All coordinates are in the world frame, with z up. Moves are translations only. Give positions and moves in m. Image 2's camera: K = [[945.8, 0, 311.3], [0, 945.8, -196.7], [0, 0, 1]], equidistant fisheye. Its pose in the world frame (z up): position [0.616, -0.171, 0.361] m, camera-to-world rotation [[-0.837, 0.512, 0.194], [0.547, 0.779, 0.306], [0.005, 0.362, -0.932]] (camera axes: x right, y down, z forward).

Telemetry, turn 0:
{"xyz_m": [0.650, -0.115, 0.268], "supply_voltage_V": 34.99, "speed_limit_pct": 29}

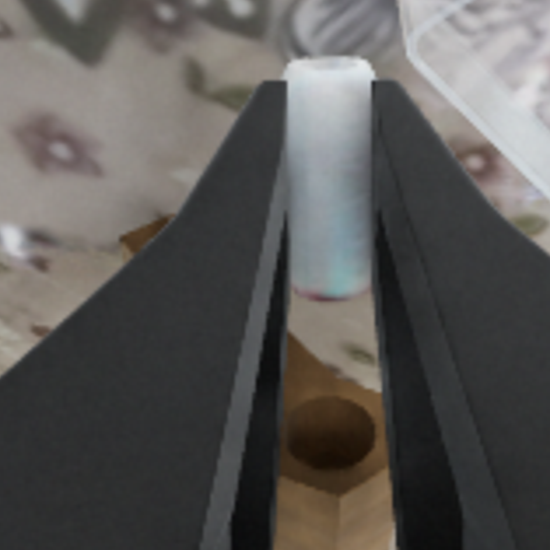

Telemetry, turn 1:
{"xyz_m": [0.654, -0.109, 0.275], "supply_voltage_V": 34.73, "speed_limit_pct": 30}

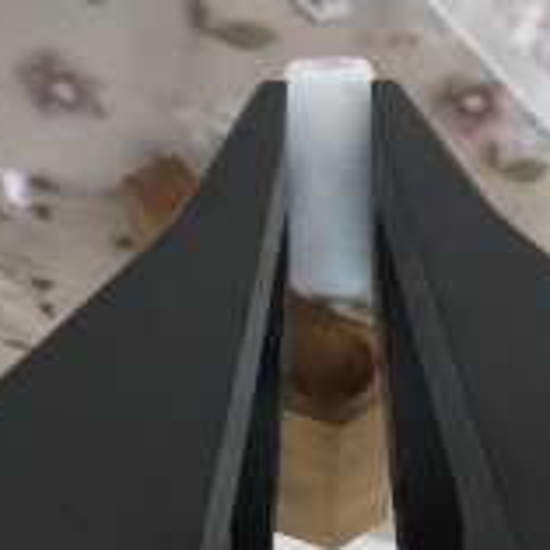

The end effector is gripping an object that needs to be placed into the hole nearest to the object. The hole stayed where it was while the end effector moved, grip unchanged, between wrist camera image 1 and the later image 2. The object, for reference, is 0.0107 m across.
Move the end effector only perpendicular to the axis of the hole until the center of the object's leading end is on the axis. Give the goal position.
[0.654, -0.109, 0.275]
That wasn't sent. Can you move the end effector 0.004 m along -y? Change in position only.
[0.000, -0.004, 0.000]
